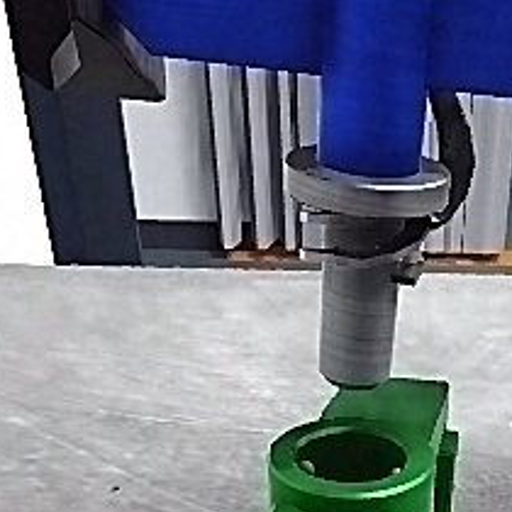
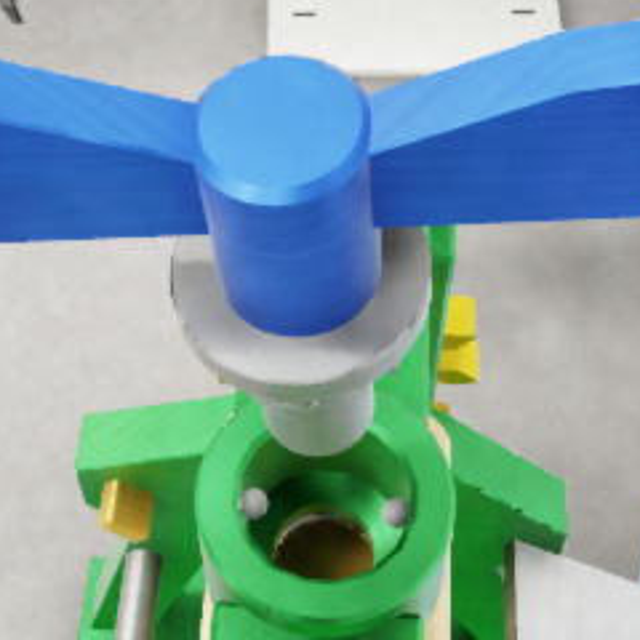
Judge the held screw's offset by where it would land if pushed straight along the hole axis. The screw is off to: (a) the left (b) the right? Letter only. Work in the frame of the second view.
a
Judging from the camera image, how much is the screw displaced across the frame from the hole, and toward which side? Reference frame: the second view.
1 mm toward the left
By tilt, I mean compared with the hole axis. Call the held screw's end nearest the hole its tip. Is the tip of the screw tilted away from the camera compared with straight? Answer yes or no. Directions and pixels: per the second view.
yes
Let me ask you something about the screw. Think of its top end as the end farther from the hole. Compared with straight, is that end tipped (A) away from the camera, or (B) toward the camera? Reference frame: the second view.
B
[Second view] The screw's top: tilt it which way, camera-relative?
Away from the camera.
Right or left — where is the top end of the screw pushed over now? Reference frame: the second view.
It is pushed over to the left.
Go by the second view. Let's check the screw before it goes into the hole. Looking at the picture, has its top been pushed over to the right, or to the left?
Left
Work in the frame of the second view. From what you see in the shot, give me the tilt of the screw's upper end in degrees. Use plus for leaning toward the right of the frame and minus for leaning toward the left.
-4°
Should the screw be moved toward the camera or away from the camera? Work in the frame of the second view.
toward the camera
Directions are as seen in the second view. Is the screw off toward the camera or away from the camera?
away from the camera
